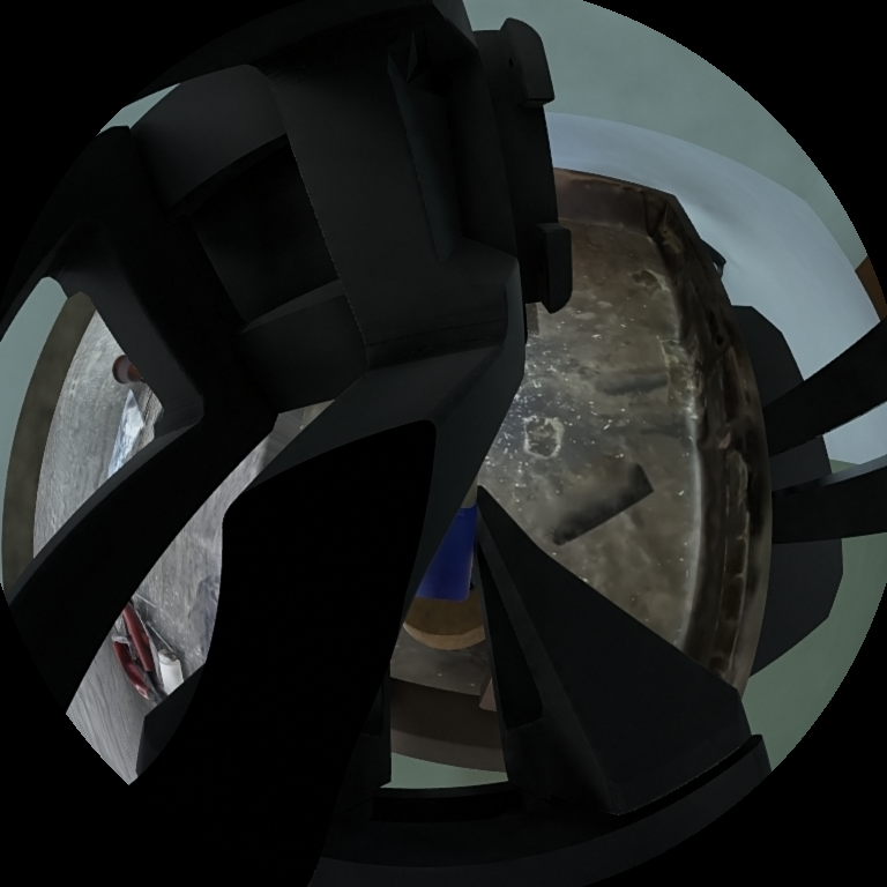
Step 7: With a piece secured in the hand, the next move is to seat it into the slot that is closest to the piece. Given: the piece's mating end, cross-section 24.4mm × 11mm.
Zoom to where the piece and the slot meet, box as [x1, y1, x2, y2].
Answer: [360, 520, 530, 690]
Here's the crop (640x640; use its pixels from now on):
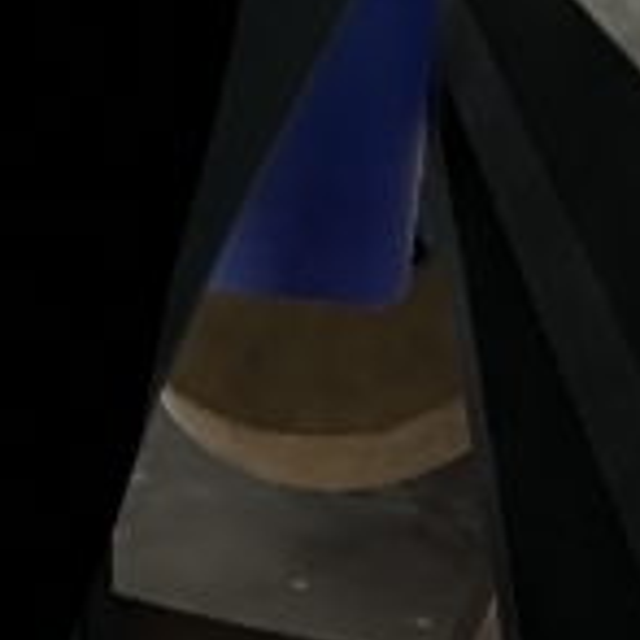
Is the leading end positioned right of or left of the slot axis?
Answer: left
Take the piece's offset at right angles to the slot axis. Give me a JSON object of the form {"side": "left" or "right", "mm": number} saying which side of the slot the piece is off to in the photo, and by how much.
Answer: {"side": "left", "mm": 4.7}
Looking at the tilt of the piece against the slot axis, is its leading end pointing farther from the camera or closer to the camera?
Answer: farther
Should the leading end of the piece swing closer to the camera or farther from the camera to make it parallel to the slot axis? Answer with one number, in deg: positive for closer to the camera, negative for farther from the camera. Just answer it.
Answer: 7.8
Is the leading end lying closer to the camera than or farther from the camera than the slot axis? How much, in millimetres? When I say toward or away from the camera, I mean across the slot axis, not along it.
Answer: 14.3 mm closer
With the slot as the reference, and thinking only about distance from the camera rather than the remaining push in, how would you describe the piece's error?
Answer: Closer to the camera than the target
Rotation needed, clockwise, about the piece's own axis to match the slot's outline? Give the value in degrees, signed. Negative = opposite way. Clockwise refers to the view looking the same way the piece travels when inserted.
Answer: -7.7
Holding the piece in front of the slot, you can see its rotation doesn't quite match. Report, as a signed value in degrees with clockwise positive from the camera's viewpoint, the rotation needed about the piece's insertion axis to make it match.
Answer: -7.7 degrees
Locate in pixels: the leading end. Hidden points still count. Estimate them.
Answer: [292, 258]
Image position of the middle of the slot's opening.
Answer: [328, 232]
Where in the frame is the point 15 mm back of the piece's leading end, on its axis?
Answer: [287, 199]
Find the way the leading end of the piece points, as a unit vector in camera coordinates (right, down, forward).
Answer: [0.01, 0.75, 0.67]
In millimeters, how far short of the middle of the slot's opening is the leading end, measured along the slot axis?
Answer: 20.2 mm
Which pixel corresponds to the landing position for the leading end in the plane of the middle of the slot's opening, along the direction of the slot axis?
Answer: [314, 339]
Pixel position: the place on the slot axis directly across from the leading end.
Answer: [309, 142]
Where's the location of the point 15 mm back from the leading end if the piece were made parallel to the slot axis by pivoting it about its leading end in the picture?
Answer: [271, 183]
